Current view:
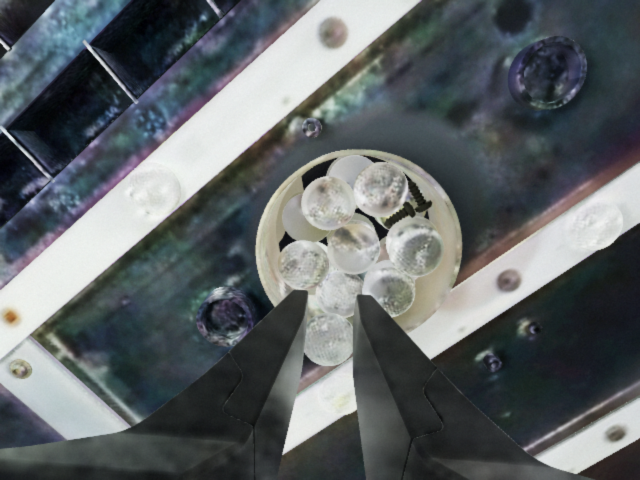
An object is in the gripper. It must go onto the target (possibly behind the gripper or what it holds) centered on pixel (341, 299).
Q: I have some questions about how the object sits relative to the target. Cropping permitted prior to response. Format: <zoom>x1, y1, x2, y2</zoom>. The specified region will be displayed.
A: <zoom>250, 240, 390, 380</zoom>
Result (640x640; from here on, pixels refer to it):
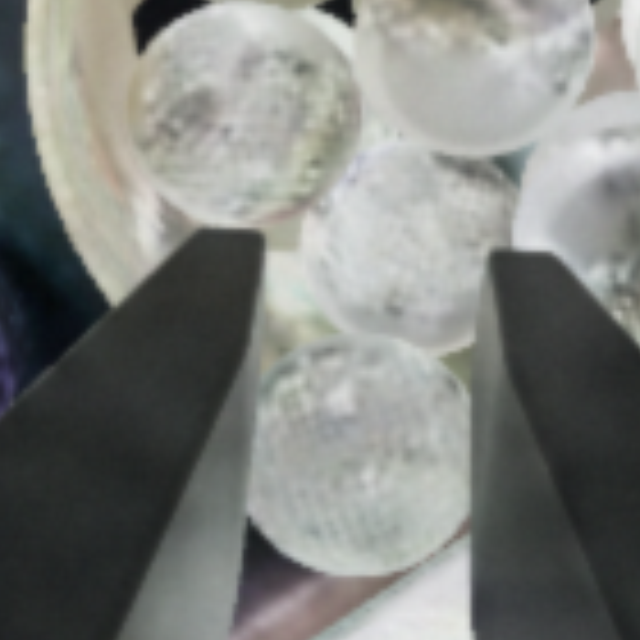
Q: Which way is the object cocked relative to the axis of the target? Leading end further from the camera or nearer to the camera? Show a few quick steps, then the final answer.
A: Leading end at [358, 448]
10 mm back along its center line: [359, 521]
If it were straight, that would be at [360, 540]
The difference has a component of 17.8 px nearer to the camera
At about 15.42 px/mm, that's 17.8 / 15.42 = 1.2 mm
Its back end leans asin(1.2 / 10) = 7° that way, so its leading end points further from the camera
Final answer: further
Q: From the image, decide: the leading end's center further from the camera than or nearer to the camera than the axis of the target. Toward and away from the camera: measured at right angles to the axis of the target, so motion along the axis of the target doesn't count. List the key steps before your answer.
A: Leading end at [358, 448], target at [419, 270]
Gap along the axis ≈ 8.2 mm
Pushed straight on, it lands at [356, 384]
Its miss has a component of 110.2 px further from the camera
Scale that way ≈ 13.73 px/mm
Offset = 110.2 / 13.73 = 8.0 mm
Final answer: further
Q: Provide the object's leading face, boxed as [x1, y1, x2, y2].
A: [232, 328, 484, 566]
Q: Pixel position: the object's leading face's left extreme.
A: [231, 456]
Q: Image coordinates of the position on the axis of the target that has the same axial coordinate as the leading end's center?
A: [425, 327]
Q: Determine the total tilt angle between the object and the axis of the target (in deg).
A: 7
